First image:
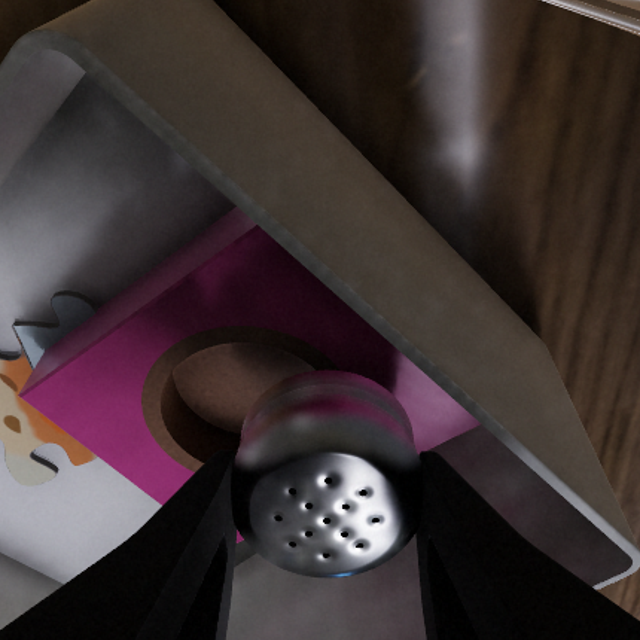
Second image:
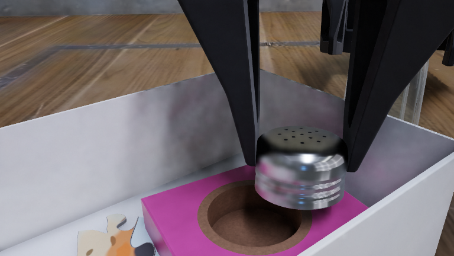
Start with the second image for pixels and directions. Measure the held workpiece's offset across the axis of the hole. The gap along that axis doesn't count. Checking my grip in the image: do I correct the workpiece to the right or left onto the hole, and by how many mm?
Left, 17 mm
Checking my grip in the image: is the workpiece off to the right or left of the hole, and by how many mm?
Right, 17 mm
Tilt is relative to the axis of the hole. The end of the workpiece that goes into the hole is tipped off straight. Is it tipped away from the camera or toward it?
toward
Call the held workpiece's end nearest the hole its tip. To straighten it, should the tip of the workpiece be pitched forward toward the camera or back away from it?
The tip should be pitched back away from the camera.
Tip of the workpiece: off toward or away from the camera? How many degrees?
Toward, 9°
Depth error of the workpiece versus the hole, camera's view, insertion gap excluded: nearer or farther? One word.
farther
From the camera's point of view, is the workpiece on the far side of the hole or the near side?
The far side
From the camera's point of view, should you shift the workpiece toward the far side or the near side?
The near side
